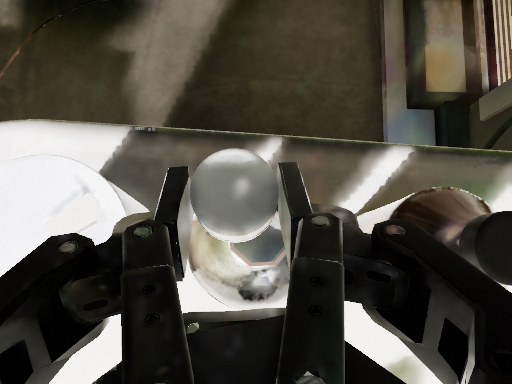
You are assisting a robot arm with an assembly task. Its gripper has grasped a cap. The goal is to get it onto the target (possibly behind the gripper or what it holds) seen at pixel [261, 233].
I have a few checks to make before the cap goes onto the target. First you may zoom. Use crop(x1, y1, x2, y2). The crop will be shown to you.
crop(110, 80, 350, 320)
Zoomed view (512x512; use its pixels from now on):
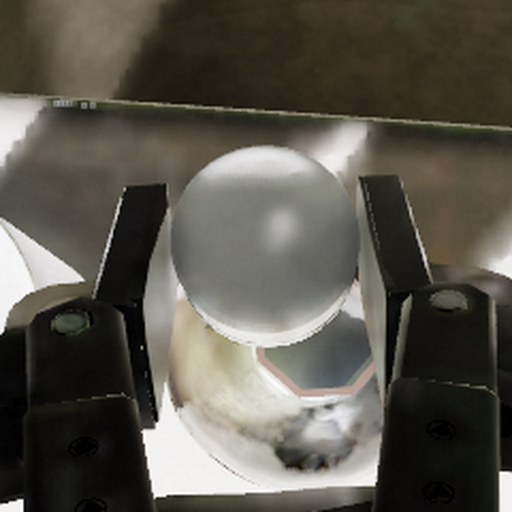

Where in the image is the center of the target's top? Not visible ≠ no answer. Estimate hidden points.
x=322, y=328

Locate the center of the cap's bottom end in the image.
x=267, y=257

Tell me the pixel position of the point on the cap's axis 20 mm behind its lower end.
x=267, y=237

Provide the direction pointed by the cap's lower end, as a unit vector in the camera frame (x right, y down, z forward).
[-0.04, 0.16, 0.99]

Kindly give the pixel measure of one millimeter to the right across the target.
5.6

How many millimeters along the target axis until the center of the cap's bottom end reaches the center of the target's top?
Hard to tell when looking along the axis: about 0 to 12 mm. A side view would help.

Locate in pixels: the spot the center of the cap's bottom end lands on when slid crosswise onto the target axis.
x=325, y=325

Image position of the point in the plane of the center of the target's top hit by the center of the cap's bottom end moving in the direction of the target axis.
x=267, y=262

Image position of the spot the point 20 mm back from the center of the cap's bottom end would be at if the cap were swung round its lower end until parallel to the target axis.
x=269, y=239

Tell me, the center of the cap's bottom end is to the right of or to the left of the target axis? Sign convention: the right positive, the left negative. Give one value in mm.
-9.9

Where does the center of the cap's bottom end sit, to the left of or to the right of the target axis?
Left

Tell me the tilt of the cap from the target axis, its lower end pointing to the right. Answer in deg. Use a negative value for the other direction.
1

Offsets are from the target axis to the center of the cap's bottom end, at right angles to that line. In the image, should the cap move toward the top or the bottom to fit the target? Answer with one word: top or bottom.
bottom

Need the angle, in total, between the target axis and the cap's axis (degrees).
1°

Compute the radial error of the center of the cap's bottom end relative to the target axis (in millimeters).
15.4 mm
